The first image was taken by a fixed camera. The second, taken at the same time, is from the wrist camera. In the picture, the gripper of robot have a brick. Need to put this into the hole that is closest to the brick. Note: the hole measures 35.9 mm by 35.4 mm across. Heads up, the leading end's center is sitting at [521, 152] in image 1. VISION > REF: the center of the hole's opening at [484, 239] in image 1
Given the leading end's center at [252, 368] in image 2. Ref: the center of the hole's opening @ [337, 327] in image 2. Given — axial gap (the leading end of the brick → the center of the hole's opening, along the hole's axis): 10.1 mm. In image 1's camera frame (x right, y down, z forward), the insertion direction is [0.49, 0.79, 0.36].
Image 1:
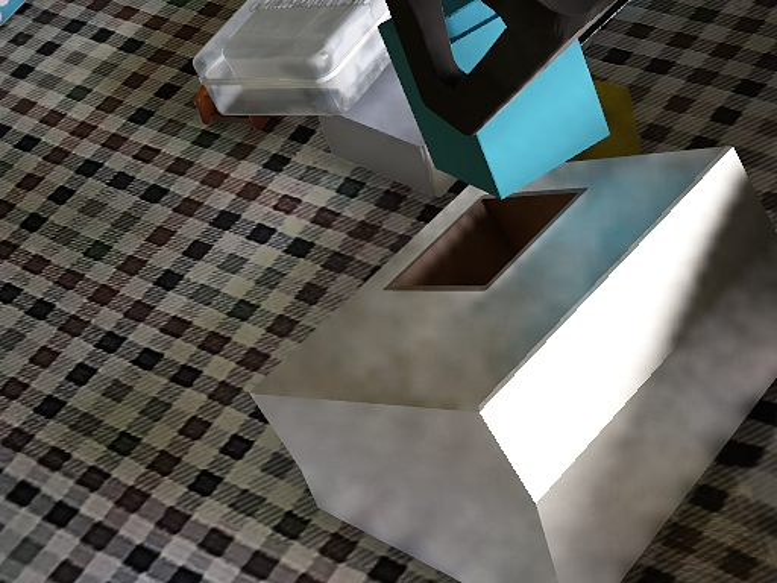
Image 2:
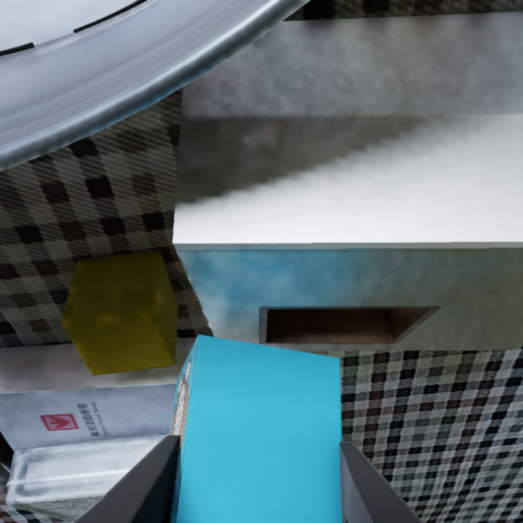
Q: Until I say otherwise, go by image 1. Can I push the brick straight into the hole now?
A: Not yet. Tilt the brick's tail end 9° to the left and 6° away from the viewer, pivoting on its leading end. Twist it 15° anticlockwise, as seen from its tail end. Move the brick 17.7 mm to the left and 11.7 mm toward the viewer. Then slide it straight in.
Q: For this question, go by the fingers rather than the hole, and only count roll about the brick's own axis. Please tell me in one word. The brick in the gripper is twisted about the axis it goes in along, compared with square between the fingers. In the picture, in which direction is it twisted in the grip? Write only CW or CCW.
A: CW
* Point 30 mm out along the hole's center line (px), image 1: [421, 132]
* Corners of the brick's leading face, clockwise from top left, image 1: [432, 170], [538, 107], [613, 133], [501, 201]
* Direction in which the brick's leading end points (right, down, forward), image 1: [0.34, 0.82, 0.46]
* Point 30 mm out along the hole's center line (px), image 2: [344, 457]
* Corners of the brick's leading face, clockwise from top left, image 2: [196, 333], [340, 356], [295, 395], [177, 378]
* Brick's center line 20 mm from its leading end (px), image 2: [245, 455]
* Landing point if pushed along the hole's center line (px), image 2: [252, 327]
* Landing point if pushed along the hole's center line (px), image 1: [540, 186]
